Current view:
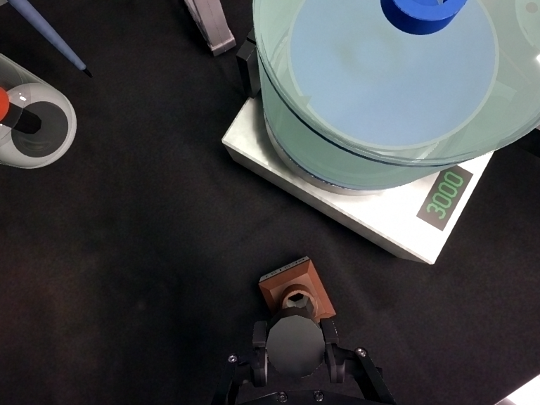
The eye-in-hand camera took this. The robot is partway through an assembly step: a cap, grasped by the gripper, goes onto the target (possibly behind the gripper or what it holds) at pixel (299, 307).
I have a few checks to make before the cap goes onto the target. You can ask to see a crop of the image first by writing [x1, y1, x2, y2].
[220, 260, 350, 390]
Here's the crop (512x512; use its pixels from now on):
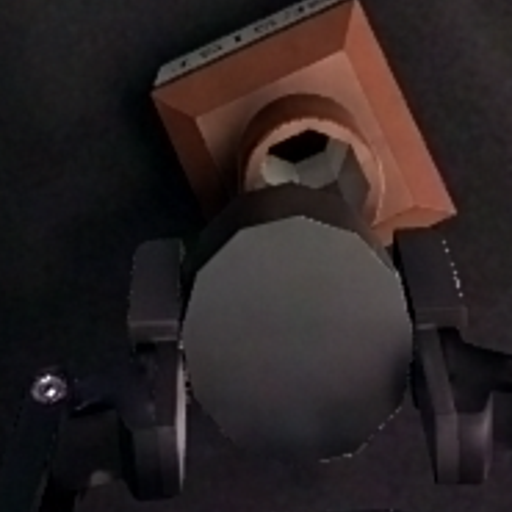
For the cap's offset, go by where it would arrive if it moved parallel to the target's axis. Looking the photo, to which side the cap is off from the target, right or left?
Left
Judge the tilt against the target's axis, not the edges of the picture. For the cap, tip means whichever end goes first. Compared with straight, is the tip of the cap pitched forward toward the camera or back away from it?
The tip is pitched back away from the camera.
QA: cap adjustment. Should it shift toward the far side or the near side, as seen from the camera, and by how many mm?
Near side, 14 mm
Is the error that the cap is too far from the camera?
Yes
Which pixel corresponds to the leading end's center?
[289, 289]
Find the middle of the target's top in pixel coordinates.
[312, 188]
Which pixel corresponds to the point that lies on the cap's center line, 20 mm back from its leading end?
[296, 334]
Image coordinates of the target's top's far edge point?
[327, 260]
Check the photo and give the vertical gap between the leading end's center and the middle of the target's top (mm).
6 mm
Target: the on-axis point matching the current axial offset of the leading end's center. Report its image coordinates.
[314, 197]
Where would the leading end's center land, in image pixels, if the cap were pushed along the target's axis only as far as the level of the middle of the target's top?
[287, 276]
